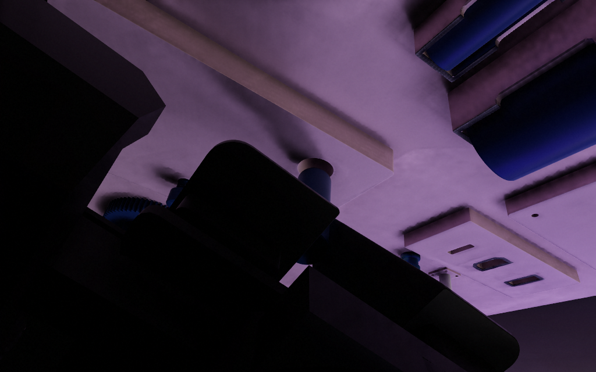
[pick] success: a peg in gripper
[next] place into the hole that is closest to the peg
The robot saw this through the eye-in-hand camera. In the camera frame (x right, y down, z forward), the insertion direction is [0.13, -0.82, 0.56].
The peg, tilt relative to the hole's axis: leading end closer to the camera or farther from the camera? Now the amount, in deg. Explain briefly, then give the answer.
If it were straight, the peg would be seen about 55° from end-on
It's seen about 28° from end-on
Its rear end leans 55 - 28 = 27° closer to the camera, so its leading end points farther from the camera
Final answer: Farther, 27°
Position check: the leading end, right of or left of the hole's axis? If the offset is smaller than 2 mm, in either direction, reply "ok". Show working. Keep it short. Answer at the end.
Leading end at (314, 182), hole at (315, 169)
Gap along the axis ≈ 8.8 mm
Pushed straight in, it lands at (316, 167)
Its miss has a component of 0.4 px right
Scale that way ≈ 2.08 px/mm
Offset = 0.4 / 2.08 = 0.2 mm
Final answer: ok
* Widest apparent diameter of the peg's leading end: 34 px
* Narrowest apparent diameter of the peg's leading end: 30 px
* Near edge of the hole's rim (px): (316, 158)
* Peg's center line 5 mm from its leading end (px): (313, 187)
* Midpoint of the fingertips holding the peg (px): (312, 214)
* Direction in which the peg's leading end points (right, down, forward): [0.10, -0.48, 0.87]
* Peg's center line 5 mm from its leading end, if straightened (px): (313, 191)
